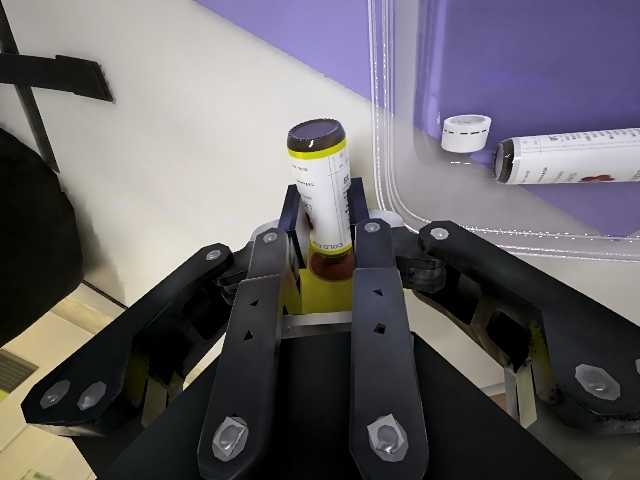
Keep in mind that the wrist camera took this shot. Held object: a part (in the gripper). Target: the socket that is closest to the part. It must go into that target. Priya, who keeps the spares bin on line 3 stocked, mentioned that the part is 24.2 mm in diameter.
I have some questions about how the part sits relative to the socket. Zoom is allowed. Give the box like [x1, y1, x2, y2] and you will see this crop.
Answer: [160, 70, 450, 360]
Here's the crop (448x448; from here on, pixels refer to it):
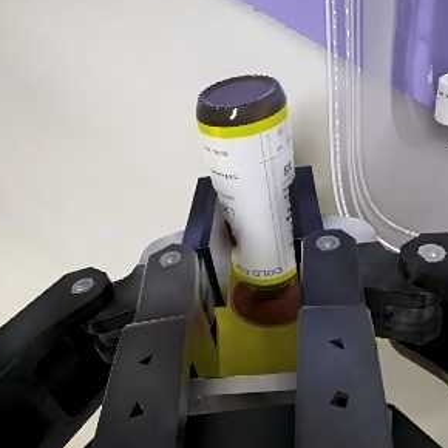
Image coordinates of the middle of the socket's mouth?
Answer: x=273, y=294
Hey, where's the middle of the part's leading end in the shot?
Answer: x=271, y=281
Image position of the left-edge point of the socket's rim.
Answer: x=232, y=300
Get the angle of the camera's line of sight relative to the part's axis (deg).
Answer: 44
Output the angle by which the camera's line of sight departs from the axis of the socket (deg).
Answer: 48
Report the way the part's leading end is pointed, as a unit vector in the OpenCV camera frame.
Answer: [0.16, 0.72, 0.68]
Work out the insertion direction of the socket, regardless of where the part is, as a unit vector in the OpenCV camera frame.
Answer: [0.14, 0.79, 0.60]
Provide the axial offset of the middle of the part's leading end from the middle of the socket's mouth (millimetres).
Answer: 3.2
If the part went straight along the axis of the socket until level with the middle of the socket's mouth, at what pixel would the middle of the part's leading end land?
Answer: x=272, y=287
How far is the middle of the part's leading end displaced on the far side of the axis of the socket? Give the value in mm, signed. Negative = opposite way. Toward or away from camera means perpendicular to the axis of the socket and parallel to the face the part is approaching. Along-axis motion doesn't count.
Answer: 4.0
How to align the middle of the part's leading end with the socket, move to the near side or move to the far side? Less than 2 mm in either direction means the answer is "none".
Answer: near side
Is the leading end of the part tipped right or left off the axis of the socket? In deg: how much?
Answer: 2 degrees right
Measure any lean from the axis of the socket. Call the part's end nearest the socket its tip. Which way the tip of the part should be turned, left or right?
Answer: It should be turned to the left.
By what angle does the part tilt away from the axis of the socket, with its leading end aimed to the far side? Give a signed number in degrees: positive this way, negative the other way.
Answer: 6
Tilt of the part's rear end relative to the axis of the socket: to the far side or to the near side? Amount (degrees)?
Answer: 6 degrees to the near side
